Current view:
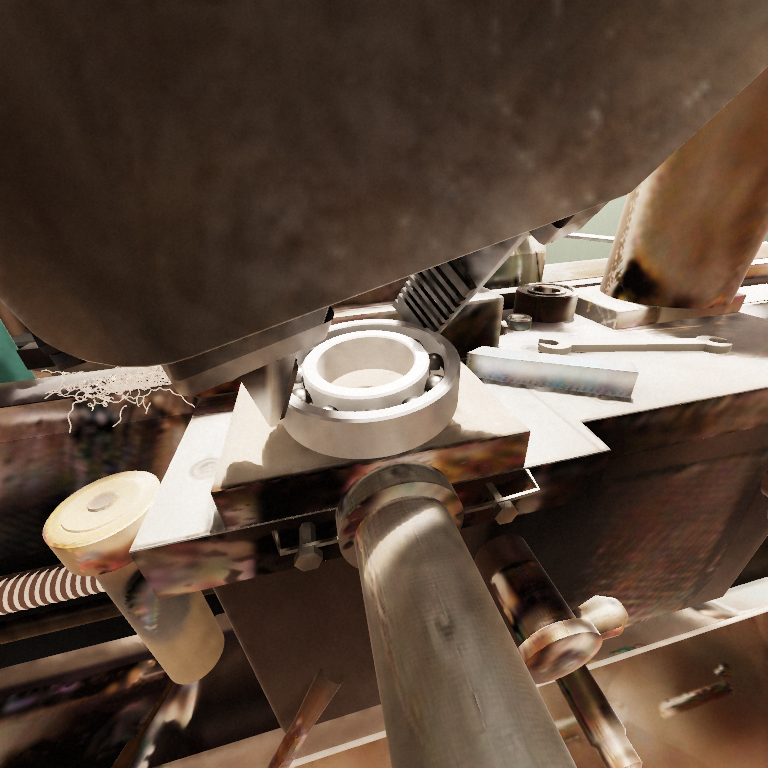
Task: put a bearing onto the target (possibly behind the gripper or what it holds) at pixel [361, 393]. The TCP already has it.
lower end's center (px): [369, 394]
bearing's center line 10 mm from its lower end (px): [366, 374]
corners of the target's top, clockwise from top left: [243, 368], [442, 341], [533, 430], [207, 493]
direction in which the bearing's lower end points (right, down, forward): [0.06, 0.81, 0.58]
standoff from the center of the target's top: 12.5 mm
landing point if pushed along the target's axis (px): [371, 420]

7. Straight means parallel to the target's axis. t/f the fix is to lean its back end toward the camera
false

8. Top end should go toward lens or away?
away

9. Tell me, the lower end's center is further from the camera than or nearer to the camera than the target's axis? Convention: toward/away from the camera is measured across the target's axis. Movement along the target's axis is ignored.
nearer
